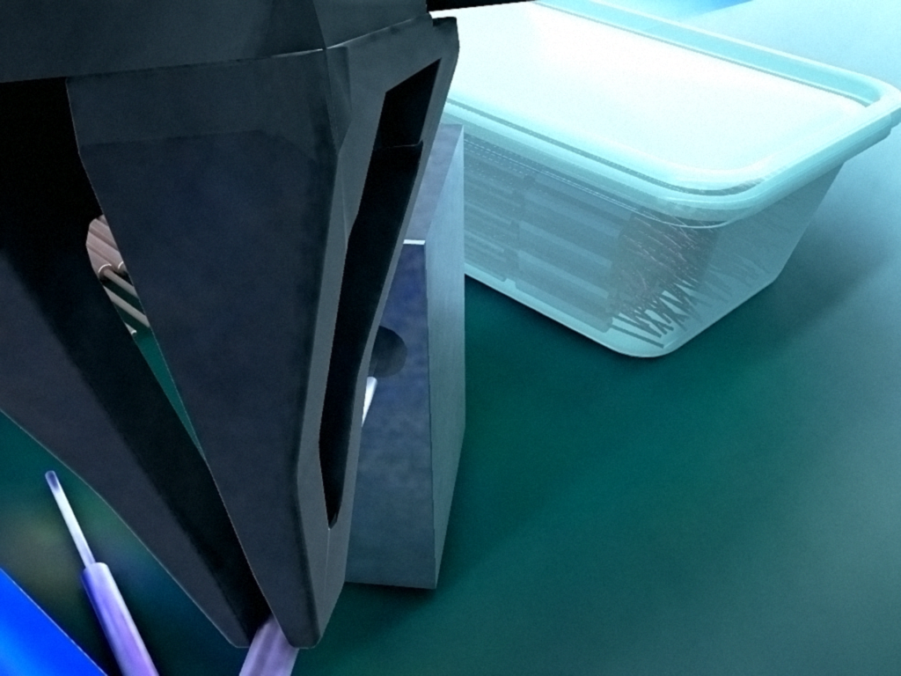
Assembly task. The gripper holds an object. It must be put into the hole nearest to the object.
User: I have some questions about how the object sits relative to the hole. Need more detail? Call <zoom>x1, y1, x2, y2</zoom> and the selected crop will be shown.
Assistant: <zoom>280, 280, 420, 420</zoom>
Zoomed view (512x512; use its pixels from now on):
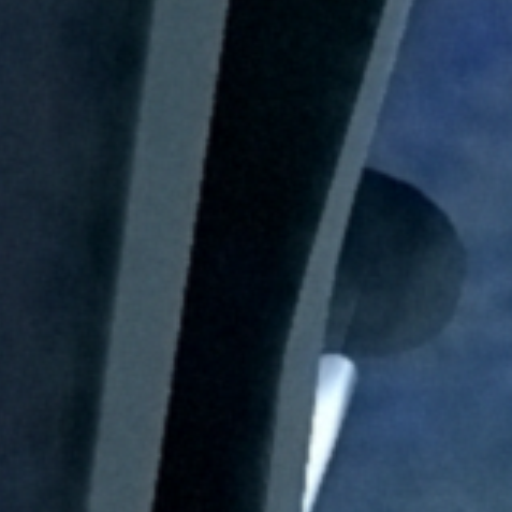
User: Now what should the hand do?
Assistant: It's lined up and straight, so slide it straight in.
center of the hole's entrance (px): (355, 263)
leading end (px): (336, 368)
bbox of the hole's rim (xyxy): [244, 165, 466, 357]
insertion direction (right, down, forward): [0.12, -0.53, 0.84]
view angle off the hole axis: 35°
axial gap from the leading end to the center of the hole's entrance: 7.1 mm
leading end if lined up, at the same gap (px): (328, 340)
